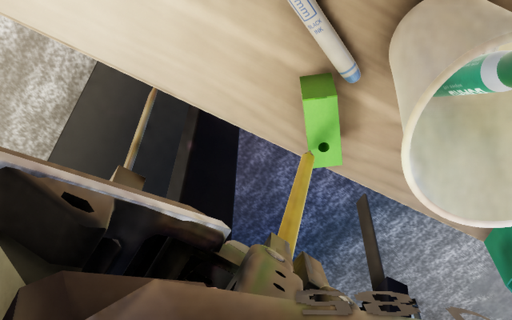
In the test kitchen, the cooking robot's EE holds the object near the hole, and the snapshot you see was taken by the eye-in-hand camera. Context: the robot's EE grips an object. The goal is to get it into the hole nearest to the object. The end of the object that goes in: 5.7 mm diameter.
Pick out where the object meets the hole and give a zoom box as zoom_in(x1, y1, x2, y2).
zoom_in(270, 100, 370, 200)
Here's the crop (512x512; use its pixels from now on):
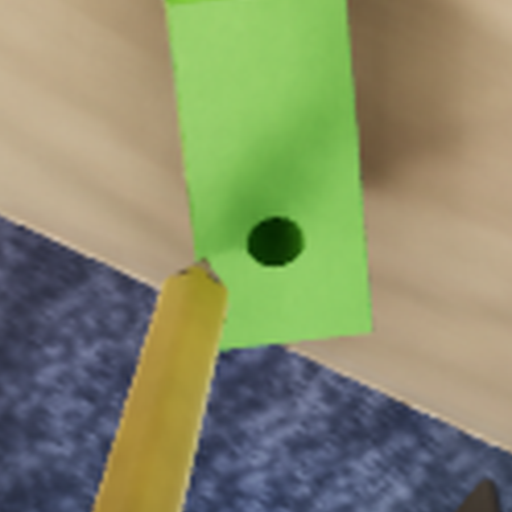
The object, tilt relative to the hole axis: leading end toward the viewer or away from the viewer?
Away
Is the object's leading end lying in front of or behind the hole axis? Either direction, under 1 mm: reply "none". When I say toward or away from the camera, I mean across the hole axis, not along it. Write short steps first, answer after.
Leading end at [204, 259], hole at [275, 242]
Gap along the axis ≈ 0.9 mm
Pushed straight in, it lands at [204, 255]
Its miss has a component of 2.4 px away from the viewer
Scale that way ≈ 7.81 px/mm
Offset = 2.4 / 7.81 = 0.3 mm
=> none
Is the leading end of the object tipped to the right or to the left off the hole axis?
Right
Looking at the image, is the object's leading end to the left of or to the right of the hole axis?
Left
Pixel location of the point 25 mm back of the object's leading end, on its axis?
[187, 326]
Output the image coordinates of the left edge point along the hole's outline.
[246, 246]
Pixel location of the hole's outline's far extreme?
[279, 266]
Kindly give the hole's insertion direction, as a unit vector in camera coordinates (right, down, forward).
[0.01, -0.53, 0.85]
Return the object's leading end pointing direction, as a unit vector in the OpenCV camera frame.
[0.16, -0.29, 0.94]
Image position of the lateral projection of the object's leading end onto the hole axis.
[276, 246]
